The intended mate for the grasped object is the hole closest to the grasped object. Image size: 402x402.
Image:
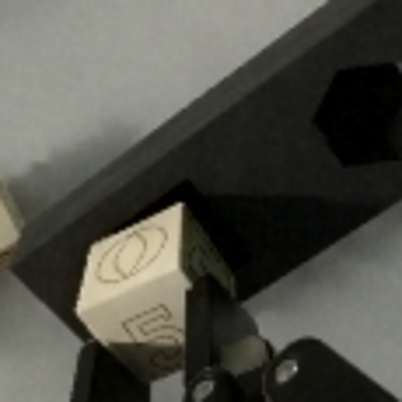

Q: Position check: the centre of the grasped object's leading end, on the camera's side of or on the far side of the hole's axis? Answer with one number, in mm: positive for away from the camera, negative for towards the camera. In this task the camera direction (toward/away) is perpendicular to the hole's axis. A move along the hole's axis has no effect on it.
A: 2.1
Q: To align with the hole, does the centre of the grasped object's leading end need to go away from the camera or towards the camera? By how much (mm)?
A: Towards, 2.1 mm
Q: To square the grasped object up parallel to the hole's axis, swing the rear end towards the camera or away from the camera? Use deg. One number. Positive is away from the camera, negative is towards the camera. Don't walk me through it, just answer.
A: -5
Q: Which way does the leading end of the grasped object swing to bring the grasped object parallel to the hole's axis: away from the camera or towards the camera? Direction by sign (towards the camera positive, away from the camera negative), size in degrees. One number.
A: -5
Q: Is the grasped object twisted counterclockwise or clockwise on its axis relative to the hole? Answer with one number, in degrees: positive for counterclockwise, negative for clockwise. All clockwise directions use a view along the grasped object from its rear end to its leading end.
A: -8
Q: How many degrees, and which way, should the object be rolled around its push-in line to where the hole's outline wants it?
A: 8° counterclockwise.
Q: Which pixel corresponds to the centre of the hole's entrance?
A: (175, 249)
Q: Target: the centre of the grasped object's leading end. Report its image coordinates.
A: (163, 261)
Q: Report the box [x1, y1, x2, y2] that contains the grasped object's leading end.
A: [90, 199, 236, 318]
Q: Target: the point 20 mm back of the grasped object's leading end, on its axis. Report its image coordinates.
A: (159, 305)
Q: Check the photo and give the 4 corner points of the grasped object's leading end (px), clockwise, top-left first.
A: (90, 245), (184, 199), (236, 277), (145, 318)
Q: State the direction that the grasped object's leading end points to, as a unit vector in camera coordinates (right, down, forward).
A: [0.04, -0.49, 0.87]
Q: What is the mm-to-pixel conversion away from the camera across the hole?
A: 3.0
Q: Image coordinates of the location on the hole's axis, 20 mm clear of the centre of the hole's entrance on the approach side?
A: (176, 287)
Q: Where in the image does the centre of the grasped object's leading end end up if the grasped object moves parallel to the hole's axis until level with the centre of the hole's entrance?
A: (163, 256)
